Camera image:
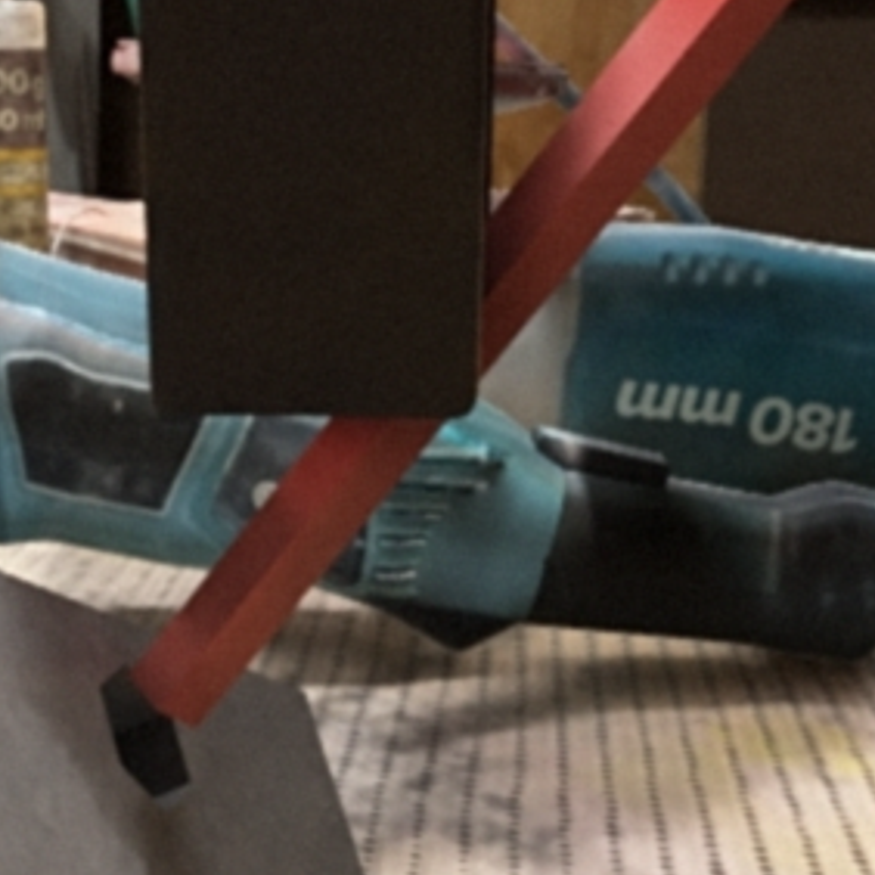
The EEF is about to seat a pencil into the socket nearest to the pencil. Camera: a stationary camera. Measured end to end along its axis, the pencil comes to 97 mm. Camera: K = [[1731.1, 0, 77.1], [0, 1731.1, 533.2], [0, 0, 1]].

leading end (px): [167, 694]
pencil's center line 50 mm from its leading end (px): [599, 155]
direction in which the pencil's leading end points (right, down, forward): [-0.57, 0.76, 0.33]
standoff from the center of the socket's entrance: 2.1 mm
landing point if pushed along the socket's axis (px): [145, 704]
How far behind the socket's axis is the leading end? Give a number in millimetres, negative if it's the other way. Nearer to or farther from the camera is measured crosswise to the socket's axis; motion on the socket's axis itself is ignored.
2.2
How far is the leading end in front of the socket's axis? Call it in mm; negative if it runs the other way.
-2.2
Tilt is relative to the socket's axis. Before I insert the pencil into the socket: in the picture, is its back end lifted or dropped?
Lifted
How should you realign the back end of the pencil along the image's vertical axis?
Tilt it down
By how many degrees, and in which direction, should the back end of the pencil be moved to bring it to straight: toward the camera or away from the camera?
2°, away from the camera
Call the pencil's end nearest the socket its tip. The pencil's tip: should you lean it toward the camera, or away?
toward
